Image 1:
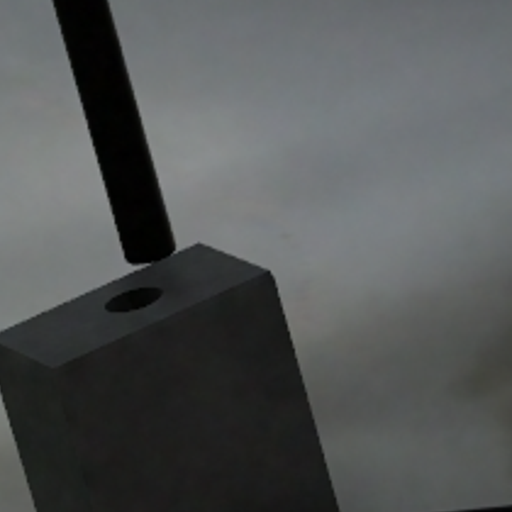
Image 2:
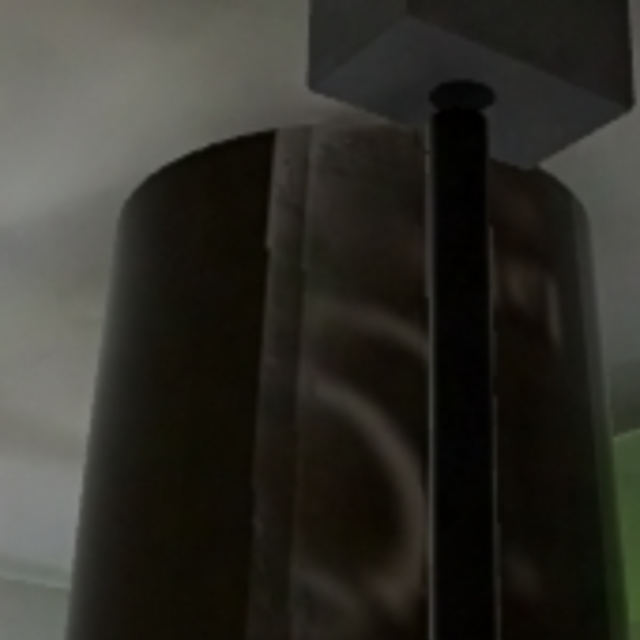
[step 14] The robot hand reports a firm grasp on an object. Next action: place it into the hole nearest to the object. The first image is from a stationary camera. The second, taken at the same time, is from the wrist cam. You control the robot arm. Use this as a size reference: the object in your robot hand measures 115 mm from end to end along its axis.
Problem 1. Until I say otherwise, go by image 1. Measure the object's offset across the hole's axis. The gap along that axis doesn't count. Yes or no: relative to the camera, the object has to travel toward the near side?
No

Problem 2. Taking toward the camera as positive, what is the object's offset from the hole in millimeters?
1.0 mm

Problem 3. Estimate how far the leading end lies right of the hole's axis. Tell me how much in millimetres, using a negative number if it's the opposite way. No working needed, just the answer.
2.4

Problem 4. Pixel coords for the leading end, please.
(151, 253)

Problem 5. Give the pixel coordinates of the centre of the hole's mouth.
(133, 299)

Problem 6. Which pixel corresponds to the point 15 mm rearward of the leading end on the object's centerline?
(103, 81)

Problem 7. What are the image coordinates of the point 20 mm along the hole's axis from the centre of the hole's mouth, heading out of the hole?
(67, 71)

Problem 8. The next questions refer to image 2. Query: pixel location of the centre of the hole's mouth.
(462, 97)

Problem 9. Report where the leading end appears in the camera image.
(457, 122)

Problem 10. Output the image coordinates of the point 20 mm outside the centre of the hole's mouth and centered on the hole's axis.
(463, 347)

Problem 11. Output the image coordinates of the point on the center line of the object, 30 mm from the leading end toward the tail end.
(463, 527)

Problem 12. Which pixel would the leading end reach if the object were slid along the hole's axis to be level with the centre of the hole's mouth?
(457, 78)

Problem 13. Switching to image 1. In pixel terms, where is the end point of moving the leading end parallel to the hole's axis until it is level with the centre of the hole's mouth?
(163, 295)

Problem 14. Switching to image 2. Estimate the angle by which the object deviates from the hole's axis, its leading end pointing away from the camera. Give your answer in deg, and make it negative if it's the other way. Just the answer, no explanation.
0.7

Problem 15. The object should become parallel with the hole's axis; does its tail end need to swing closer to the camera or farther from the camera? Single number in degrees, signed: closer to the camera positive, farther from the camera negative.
-0.7
